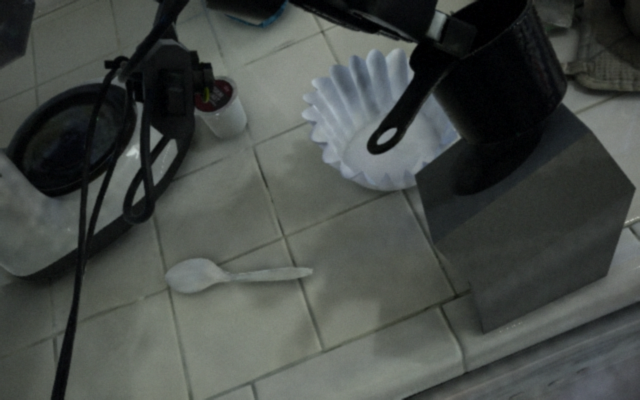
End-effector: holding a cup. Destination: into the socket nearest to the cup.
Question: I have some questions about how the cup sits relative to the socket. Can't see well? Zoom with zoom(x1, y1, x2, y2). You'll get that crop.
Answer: zoom(300, 0, 640, 340)
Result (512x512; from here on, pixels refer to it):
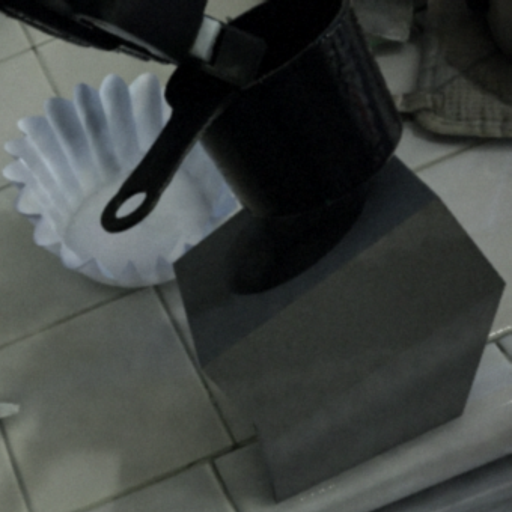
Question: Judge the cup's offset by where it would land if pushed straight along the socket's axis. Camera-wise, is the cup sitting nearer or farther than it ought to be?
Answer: nearer
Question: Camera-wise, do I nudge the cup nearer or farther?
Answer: farther
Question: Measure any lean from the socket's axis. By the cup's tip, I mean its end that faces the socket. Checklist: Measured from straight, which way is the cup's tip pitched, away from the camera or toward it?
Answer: The tip is pitched 4° away from the camera.
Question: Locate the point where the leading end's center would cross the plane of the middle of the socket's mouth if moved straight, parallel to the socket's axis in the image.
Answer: [344, 195]
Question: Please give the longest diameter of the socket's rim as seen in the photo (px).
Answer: 178 px
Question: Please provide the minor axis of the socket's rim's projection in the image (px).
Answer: 76 px
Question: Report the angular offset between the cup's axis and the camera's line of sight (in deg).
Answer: 62°
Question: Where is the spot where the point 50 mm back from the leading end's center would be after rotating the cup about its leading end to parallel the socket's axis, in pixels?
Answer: [246, 75]
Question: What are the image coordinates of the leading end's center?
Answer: [320, 165]
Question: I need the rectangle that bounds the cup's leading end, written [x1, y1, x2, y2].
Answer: [244, 112, 403, 220]
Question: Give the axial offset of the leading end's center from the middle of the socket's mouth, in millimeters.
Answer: 17.5 mm
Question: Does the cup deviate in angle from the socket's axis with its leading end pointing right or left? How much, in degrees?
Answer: Left, 9°
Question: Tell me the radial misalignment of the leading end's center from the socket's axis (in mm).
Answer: 26.4 mm
